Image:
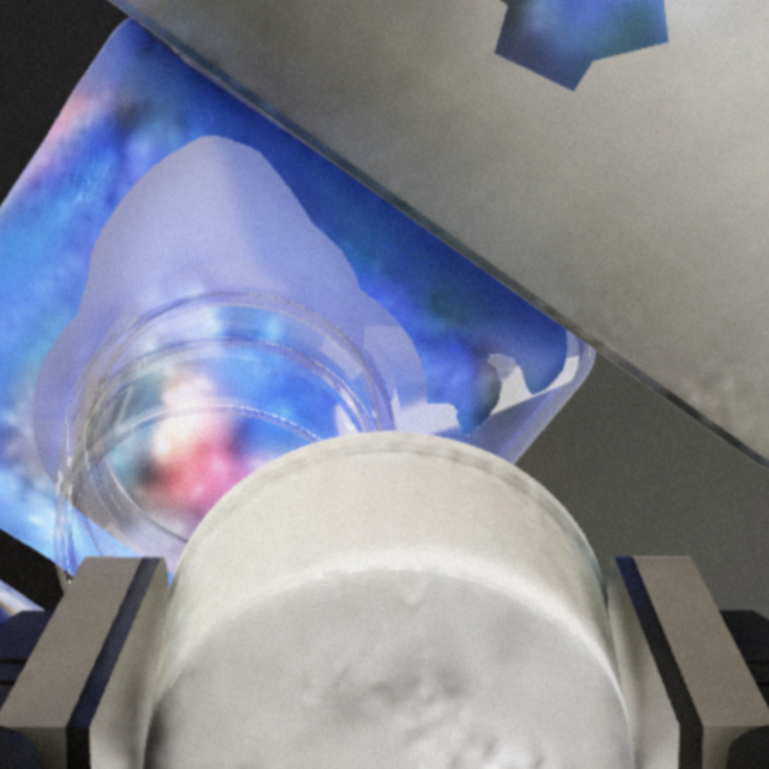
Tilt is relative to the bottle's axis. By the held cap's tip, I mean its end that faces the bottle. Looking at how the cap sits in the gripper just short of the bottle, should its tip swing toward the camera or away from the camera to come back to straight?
Its tip should swing 3° away from the camera.
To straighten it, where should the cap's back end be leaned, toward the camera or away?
It should be leaned toward the camera.
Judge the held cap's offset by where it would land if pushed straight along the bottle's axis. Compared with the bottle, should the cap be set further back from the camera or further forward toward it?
Further back
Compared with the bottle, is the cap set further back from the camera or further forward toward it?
Further forward
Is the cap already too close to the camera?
Yes
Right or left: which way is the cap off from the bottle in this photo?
It's off to the right.
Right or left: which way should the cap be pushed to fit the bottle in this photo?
It should be pushed to the left.
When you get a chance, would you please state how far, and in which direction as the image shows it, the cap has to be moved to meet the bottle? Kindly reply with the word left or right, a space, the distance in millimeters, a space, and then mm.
left 16.8 mm
